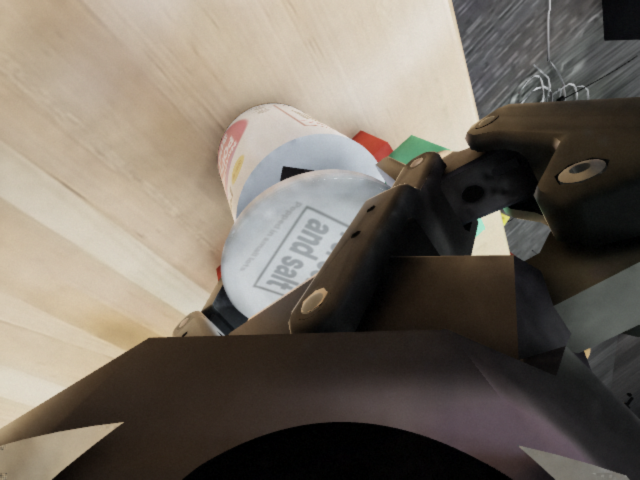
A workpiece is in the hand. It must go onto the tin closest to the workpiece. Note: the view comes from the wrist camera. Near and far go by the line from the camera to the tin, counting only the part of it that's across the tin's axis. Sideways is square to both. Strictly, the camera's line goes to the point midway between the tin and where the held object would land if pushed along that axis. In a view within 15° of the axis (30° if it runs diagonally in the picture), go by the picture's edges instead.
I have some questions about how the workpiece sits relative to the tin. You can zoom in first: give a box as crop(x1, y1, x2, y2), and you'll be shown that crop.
crop(180, 110, 500, 430)
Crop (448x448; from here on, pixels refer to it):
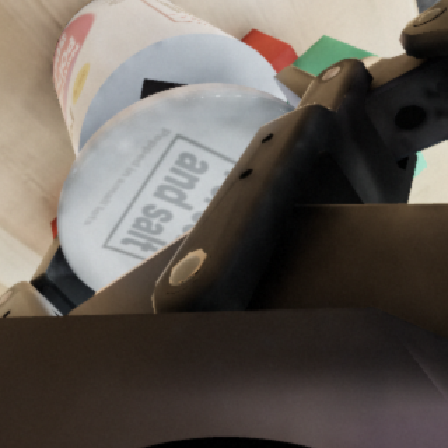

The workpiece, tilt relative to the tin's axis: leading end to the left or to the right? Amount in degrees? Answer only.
11° right

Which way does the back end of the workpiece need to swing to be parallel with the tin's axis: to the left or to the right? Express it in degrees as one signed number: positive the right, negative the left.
11

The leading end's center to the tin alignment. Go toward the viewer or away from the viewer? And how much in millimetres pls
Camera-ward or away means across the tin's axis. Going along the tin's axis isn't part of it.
2 mm toward

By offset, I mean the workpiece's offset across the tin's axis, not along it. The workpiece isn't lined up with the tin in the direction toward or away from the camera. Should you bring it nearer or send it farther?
Nearer
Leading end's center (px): (201, 209)
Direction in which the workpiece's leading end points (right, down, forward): [-0.18, -0.55, 0.81]

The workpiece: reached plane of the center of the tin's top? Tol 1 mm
No
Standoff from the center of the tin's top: 27 mm
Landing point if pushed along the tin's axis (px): (172, 167)
